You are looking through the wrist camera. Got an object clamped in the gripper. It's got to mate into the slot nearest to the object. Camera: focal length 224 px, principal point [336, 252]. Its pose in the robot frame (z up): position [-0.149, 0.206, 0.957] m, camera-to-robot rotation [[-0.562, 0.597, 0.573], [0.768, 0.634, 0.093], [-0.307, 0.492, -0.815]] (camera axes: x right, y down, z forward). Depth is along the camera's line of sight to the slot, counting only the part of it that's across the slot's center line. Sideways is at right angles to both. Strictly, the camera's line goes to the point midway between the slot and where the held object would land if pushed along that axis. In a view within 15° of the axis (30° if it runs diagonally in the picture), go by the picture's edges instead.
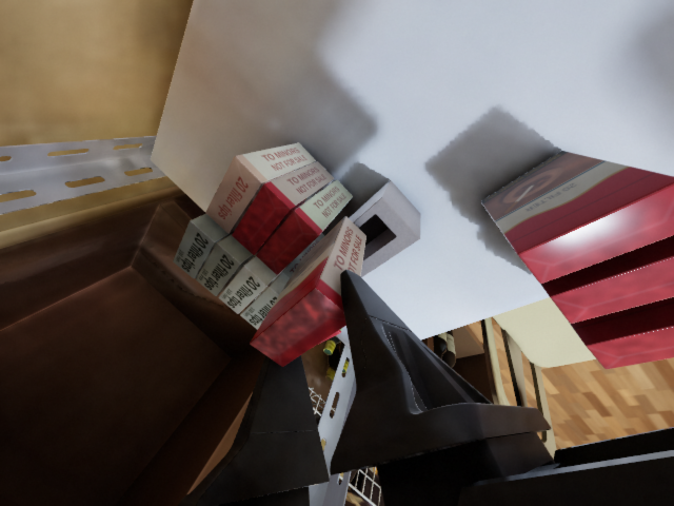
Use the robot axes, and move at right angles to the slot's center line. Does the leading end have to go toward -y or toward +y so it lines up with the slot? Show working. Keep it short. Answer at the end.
Move to the right ≈ 18.0 mm, along [-0.20, 0.98, 0.00]
Move away from the viewer ≈ -10.2 mm, along [0.98, 0.20, 0.00]
y: 18.0 × 0.98 + -10.2 × 0.2 = 15.6 mm
=> +y
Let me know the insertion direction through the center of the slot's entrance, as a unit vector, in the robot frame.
[0.00, 0.00, -1.00]
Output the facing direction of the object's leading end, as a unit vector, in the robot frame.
[0.12, -0.09, -0.99]
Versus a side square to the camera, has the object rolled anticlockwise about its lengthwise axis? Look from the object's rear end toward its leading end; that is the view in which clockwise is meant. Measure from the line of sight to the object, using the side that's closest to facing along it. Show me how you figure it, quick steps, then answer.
Across its leading end, its midline runs from [321, 238] to [342, 257]
Square to the camera, that would run from [319, 242] to [345, 253]
So it's rolled about 22° clockwise
=> no
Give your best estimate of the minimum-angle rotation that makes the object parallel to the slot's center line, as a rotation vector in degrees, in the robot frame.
[5, 7, 0]
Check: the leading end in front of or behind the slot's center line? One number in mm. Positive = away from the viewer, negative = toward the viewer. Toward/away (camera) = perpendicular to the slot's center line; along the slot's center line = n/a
10.2
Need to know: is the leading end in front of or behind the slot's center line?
behind
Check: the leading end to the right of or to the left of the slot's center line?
left
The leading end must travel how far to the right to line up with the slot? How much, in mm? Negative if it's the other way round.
18.0
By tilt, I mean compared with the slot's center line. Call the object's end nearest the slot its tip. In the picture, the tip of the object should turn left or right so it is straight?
right
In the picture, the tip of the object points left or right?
left
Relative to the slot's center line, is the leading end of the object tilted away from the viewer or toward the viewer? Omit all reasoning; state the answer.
away
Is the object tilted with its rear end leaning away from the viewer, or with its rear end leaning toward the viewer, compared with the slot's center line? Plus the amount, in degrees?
6 degrees toward
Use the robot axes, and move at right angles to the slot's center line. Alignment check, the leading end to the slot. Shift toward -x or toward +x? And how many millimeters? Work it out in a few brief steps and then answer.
Move to the right ≈ 18.0 mm, along [-0.20, 0.98, 0.00]
Move away from the viewer ≈ -10.2 mm, along [0.98, 0.20, 0.00]
x: 18.0 × -0.2 + -10.2 × 0.98 = -13.6 mm
=> 13.6 mm -x
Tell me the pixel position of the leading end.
[332, 248]
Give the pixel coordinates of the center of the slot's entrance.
[359, 246]
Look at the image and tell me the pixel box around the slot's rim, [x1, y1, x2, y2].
[327, 213, 397, 273]
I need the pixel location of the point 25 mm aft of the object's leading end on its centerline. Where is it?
[325, 264]
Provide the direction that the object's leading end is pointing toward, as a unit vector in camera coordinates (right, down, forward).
[0.17, -0.47, 0.86]
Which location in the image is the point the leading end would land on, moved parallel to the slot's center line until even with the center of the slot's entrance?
[334, 244]
